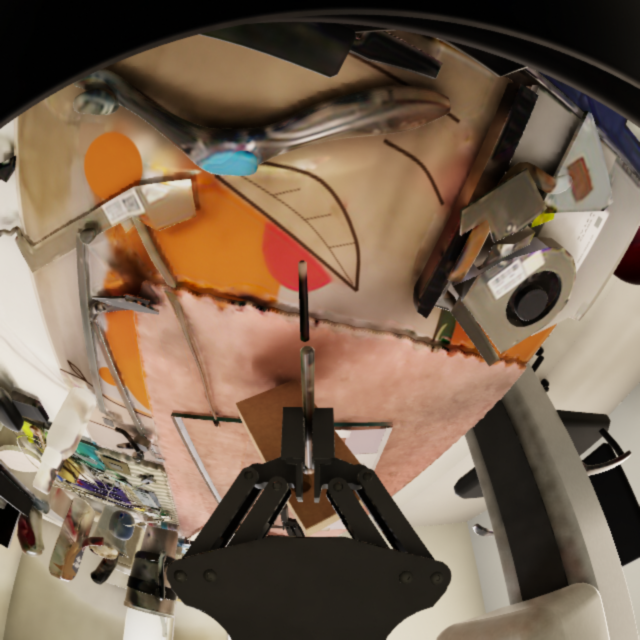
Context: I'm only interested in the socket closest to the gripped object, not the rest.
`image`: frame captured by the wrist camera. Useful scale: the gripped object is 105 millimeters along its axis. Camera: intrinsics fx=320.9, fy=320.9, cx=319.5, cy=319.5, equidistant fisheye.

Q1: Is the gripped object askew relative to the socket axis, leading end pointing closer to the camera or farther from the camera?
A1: closer
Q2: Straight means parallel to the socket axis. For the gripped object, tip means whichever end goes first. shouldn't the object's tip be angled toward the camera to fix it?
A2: no
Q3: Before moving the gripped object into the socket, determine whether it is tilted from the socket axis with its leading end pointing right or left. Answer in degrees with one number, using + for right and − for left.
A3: 0
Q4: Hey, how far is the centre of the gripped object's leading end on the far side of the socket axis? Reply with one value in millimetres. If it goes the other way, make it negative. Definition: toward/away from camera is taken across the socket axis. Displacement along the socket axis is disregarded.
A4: -3.8
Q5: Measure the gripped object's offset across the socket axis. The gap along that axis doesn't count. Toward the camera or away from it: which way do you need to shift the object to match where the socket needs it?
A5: Away
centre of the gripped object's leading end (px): (308, 467)
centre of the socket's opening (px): (300, 482)
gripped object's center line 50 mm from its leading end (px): (306, 402)
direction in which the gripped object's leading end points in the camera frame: [-0.01, 0.81, 0.59]
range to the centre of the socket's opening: 18.6 cm
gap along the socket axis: 27.5 mm
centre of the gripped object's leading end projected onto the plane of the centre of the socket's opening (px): (309, 488)
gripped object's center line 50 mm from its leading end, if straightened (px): (306, 405)
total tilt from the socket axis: 2°
